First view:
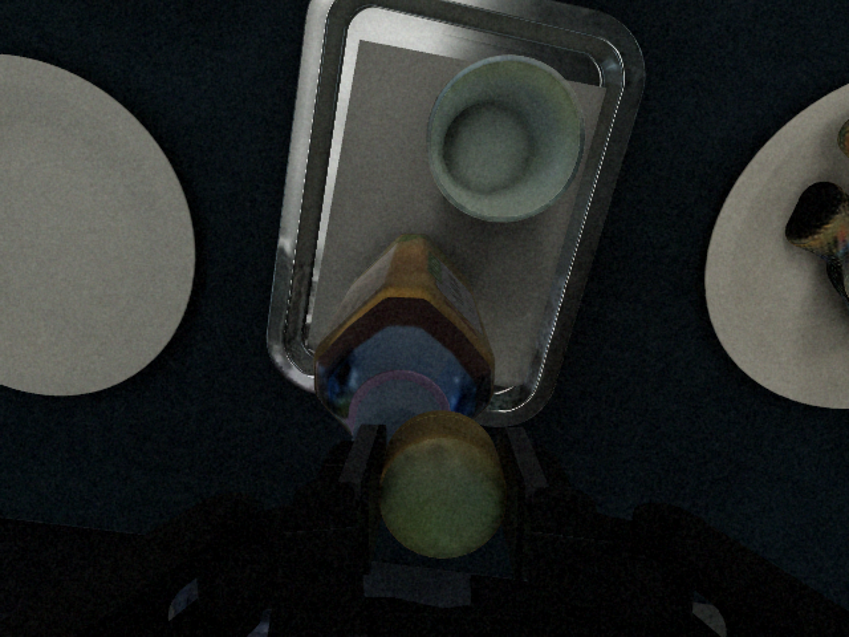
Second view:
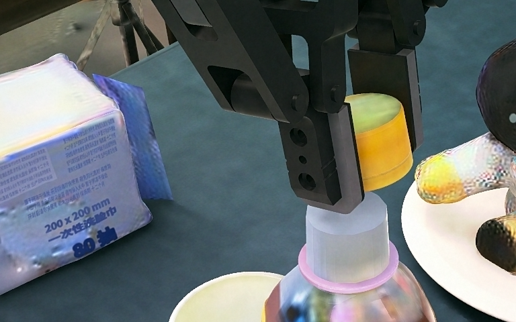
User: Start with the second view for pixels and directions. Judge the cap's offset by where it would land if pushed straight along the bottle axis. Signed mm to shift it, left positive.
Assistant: 6.9 mm
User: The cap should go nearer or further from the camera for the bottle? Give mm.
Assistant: Nearer, 11.0 mm.
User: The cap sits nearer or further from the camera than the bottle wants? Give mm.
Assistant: Further, 11.0 mm.
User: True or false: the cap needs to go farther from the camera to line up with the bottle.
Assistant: False
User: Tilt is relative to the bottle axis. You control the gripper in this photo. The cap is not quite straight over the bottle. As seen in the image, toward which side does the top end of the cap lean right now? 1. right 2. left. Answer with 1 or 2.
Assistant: 2
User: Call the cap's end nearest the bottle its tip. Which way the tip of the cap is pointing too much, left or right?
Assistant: It points too much to the right.
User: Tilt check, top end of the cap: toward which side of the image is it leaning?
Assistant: Left
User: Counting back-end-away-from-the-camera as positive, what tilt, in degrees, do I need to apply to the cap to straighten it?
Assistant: -5 degrees
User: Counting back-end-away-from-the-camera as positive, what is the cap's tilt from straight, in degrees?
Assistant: 5 degrees
